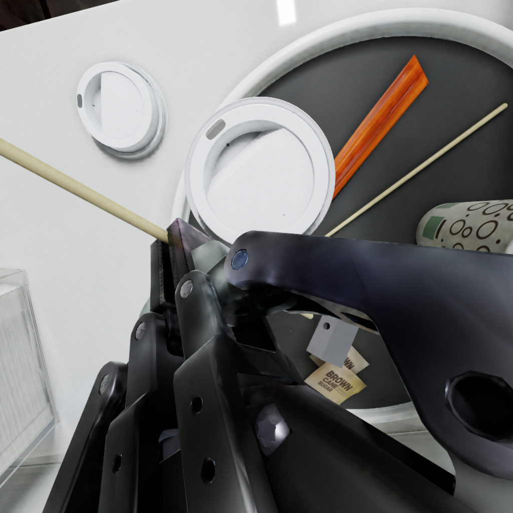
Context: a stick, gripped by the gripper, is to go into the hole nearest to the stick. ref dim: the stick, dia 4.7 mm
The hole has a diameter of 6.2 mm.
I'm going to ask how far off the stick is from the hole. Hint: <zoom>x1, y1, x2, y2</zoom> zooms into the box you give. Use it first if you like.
<zoom>270, 280, 370, 380</zoom>
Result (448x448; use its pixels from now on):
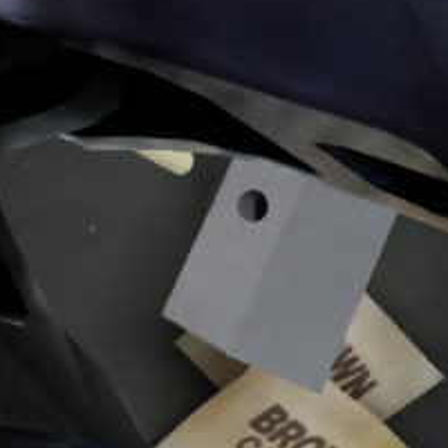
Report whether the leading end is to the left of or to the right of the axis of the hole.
Left
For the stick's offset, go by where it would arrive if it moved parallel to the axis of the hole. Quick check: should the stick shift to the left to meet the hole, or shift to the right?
It should shift to the right.
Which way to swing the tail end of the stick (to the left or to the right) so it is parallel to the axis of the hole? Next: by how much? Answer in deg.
Hard to tell from this view: somewhere between 28° left and 17° right. A closer look or another angle would help.
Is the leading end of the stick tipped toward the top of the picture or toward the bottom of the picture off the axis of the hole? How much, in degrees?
Unclear from this view: probably between 13° up and 31° down. A closer look or another angle would help.
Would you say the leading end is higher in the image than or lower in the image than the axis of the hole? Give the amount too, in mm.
Higher, 3.2 mm
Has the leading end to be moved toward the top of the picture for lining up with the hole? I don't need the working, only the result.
No
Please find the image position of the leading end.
(182, 161)
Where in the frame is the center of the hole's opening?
(252, 206)
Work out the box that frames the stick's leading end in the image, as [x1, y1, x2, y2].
[170, 148, 194, 175]
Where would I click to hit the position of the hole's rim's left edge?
(237, 209)
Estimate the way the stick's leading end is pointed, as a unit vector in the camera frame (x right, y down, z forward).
[0.59, 0.41, 0.69]
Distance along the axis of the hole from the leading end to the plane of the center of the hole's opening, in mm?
21.1 mm
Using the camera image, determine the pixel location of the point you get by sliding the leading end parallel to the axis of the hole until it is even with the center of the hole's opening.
(230, 193)
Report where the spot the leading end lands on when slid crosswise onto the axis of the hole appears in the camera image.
(205, 174)
